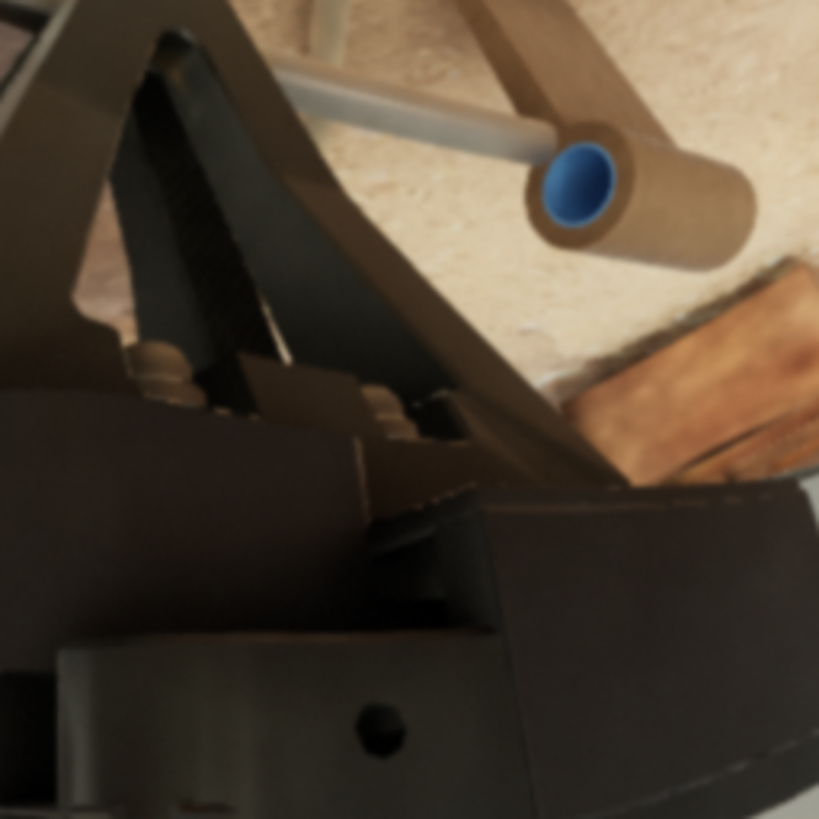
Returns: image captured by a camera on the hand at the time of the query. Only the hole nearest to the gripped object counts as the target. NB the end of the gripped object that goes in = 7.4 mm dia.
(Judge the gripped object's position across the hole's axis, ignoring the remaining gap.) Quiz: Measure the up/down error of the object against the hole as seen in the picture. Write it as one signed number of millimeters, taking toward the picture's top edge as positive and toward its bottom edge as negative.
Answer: +4.5 mm
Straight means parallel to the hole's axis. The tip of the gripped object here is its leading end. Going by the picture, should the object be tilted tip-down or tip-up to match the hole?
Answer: tip-down
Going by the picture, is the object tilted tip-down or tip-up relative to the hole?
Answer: tip-up
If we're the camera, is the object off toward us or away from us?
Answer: away from us
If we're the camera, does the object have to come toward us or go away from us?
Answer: toward us
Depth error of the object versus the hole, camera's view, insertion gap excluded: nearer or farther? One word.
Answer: farther
